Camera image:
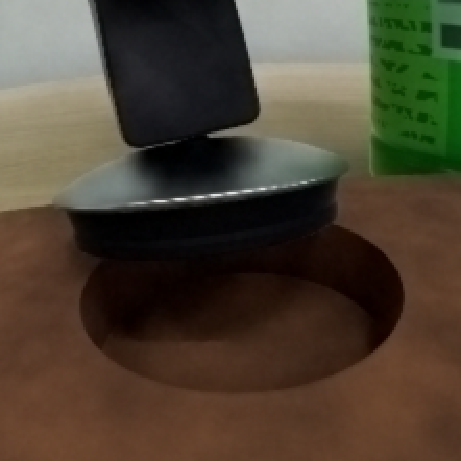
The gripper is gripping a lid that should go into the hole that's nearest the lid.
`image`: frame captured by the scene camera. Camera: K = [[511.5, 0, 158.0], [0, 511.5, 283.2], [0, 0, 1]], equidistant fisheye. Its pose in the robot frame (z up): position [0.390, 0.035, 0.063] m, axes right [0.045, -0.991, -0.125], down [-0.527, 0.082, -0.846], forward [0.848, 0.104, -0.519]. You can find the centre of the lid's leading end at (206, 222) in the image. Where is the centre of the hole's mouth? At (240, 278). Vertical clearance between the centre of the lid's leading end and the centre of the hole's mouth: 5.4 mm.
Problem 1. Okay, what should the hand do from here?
Tilt the lid's tail end 2° to the right and 13° nearer to the camera, pivoting on its leading end. Move the lid 5.1 mm to the right and 10.7 mm nearer to the camera. Then slide it straight in.

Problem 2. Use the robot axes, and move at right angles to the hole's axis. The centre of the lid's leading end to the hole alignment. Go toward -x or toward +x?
-x

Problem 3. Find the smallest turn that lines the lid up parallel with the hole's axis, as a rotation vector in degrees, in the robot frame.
[2, -13, 0]

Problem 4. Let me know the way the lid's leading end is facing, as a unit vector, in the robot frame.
[-0.23, -0.03, -0.97]

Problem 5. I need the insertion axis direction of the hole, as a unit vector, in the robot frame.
[0.00, 0.00, -1.00]

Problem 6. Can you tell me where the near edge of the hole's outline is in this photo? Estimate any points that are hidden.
(252, 392)

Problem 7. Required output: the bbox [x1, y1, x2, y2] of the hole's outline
[79, 211, 403, 392]

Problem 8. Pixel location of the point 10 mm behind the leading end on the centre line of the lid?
(198, 165)

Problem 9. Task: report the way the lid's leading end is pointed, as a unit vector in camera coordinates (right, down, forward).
[0.14, 0.94, 0.31]

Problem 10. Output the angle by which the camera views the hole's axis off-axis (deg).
58

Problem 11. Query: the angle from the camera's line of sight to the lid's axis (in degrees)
78

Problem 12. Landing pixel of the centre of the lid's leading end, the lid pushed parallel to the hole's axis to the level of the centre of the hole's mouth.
(208, 249)
